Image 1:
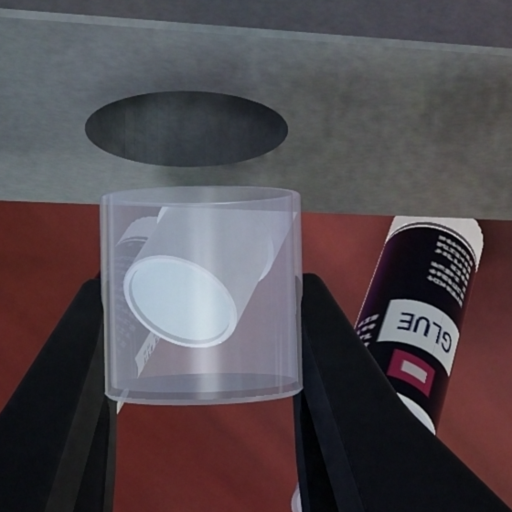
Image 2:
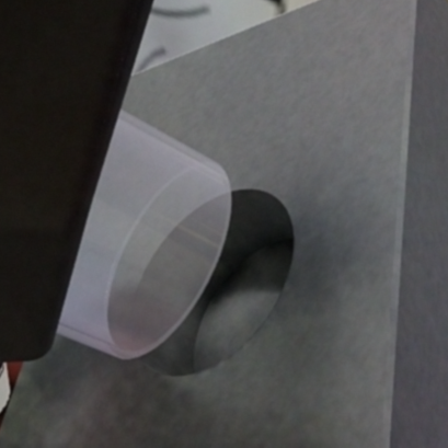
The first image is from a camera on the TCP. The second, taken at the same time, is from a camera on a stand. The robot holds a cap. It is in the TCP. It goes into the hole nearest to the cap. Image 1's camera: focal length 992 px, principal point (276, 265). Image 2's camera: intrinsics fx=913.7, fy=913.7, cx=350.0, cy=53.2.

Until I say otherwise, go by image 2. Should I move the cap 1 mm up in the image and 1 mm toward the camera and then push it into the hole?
Not yet. That move goes the wrong way. Swing the cap's back end 10° up in the image and 9° toward the camera, pivoting on its leading end. Shift the cap 1 mm up in the image and 1 mm away from the camera. Then push it straight in.
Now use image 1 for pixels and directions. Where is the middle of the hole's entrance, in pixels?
(187, 132)
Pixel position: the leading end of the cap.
(200, 195)
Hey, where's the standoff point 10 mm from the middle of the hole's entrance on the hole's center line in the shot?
(187, 207)
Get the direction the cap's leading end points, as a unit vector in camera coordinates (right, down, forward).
[-0.02, -1.00, 0.01]
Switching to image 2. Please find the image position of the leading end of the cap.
(165, 255)
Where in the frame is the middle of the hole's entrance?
(209, 276)
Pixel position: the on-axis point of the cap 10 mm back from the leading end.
(94, 221)
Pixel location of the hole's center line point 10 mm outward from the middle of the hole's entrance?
(158, 237)
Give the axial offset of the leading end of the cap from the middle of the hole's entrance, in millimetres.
8 mm
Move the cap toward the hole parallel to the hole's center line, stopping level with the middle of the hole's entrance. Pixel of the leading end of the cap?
(208, 287)
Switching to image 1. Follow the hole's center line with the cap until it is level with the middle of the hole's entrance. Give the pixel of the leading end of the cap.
(200, 132)
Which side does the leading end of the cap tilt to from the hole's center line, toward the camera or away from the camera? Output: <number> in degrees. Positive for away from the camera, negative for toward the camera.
-13
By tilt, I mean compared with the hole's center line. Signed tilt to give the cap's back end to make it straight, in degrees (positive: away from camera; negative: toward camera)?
-13°
